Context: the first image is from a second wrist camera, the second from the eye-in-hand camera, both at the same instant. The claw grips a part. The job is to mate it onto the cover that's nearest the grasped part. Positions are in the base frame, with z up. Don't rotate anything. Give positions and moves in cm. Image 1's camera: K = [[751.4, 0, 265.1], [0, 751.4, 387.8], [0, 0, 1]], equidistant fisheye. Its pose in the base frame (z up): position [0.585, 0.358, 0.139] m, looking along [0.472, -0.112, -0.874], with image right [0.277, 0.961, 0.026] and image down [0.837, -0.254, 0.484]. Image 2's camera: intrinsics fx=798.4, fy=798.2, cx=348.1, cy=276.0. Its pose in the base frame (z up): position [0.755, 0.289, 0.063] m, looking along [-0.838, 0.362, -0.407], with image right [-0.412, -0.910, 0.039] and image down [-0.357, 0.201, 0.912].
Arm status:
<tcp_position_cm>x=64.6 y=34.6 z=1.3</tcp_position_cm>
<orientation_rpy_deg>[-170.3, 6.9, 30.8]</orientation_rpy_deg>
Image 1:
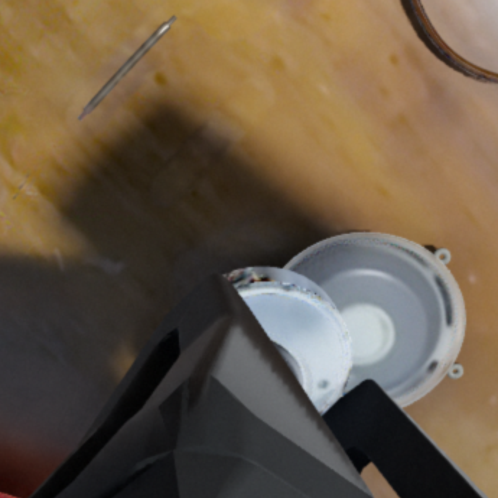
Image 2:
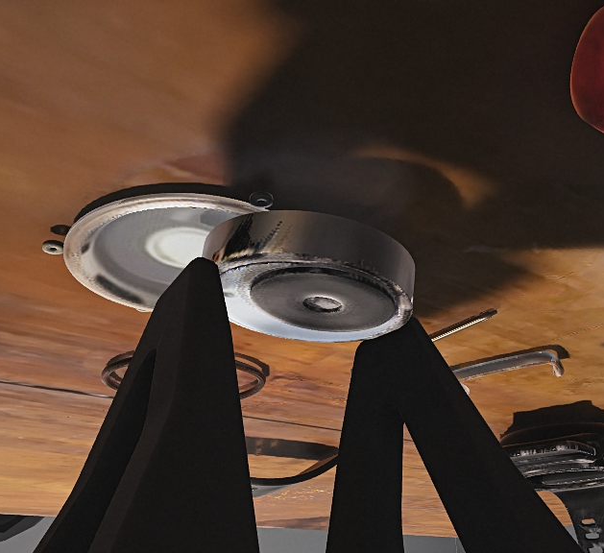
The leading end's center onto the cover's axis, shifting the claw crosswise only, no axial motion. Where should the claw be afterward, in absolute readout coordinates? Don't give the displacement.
x=65.1 y=36.6 z=1.3
